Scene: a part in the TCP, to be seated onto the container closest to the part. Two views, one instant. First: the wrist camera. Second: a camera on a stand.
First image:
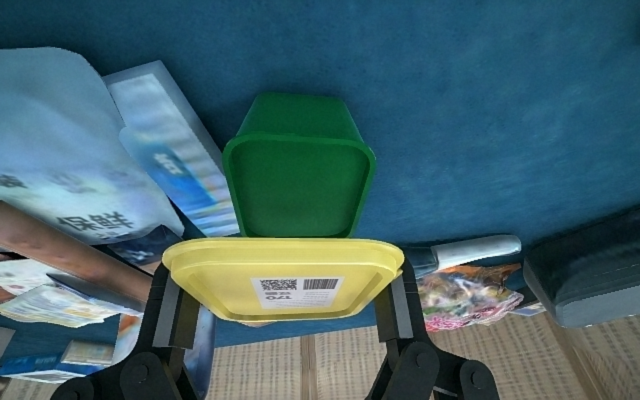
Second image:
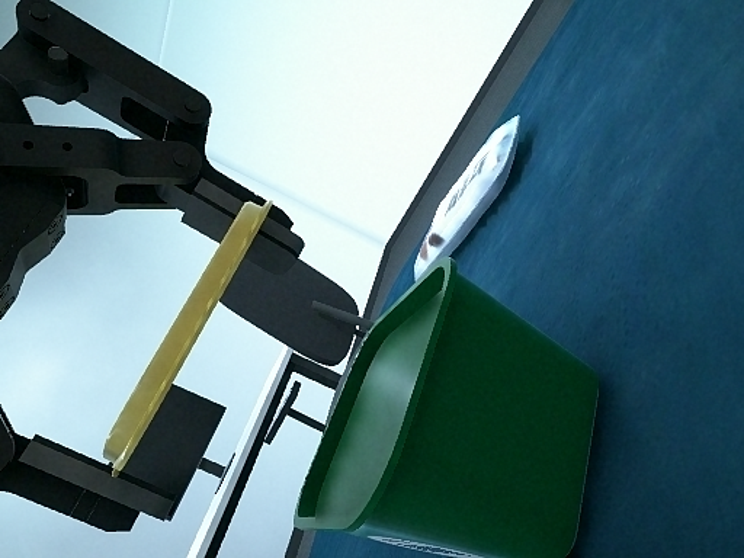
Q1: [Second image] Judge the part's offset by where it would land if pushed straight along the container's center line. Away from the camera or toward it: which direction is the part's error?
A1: Away from the camera.

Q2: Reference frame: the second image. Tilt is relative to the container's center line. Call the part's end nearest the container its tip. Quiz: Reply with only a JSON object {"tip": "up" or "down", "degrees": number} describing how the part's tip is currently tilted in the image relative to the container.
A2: {"tip": "down", "degrees": 2.6}

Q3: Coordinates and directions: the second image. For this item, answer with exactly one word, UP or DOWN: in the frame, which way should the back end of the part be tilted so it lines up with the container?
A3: DOWN

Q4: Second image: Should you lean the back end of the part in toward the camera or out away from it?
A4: away

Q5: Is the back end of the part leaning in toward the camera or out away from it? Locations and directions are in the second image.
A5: toward

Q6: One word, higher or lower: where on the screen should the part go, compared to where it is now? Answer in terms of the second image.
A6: higher

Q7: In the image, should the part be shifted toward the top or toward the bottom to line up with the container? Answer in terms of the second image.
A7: Toward the top

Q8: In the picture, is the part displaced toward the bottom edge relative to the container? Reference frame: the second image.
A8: Yes
